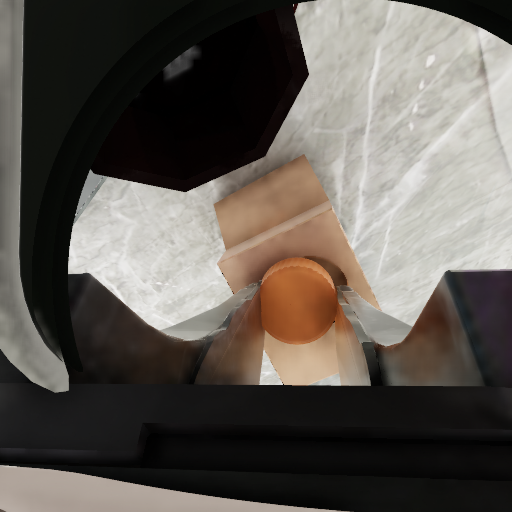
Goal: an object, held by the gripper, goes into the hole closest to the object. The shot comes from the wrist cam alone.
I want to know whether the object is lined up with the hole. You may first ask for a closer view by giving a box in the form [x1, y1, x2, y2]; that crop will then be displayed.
[210, 210, 380, 380]
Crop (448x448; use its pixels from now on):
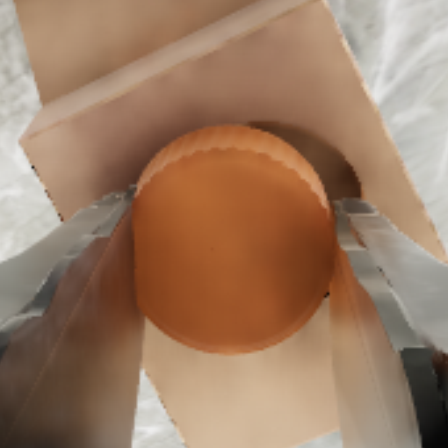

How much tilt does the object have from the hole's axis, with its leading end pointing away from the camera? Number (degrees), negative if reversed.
5

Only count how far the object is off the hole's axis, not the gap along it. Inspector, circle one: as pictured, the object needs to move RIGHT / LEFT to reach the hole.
Right

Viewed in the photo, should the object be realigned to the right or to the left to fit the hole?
Right

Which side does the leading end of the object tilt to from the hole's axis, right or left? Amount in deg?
0 degrees

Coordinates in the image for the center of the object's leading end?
(228, 223)

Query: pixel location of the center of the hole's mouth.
(263, 221)

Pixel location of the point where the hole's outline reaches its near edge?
(264, 121)

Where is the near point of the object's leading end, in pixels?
(229, 125)

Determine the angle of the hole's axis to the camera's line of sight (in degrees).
20

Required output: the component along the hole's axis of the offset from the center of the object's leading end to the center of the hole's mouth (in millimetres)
2

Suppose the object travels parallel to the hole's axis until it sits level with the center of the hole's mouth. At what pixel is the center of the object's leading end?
(228, 219)
